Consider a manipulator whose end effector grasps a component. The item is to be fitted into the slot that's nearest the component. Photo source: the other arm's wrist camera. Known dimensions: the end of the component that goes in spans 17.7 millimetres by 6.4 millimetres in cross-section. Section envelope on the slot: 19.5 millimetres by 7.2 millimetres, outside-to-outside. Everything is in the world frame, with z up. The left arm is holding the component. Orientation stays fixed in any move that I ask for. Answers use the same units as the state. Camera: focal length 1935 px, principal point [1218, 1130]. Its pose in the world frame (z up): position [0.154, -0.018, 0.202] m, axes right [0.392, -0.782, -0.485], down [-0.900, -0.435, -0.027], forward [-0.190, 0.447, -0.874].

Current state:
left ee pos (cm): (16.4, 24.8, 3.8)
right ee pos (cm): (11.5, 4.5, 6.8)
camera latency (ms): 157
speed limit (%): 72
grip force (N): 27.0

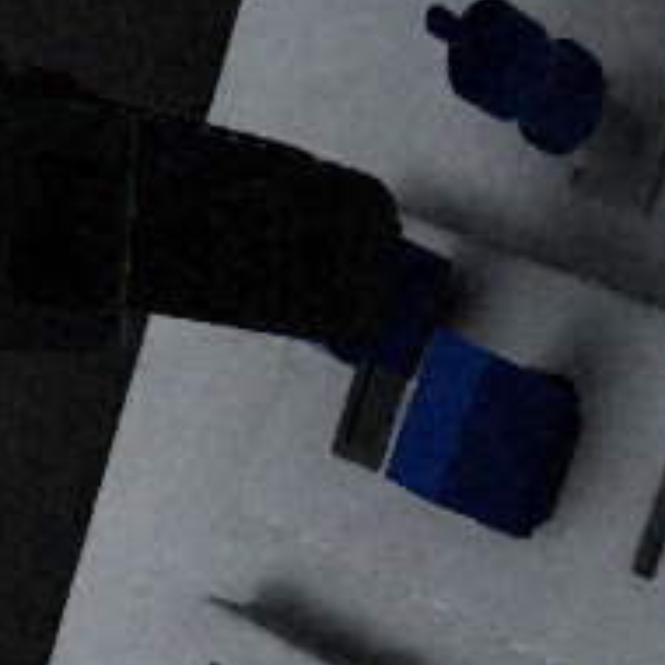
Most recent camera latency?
157 ms
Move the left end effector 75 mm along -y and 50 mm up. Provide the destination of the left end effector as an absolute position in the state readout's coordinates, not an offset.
(16.4, 17.3, 8.8)
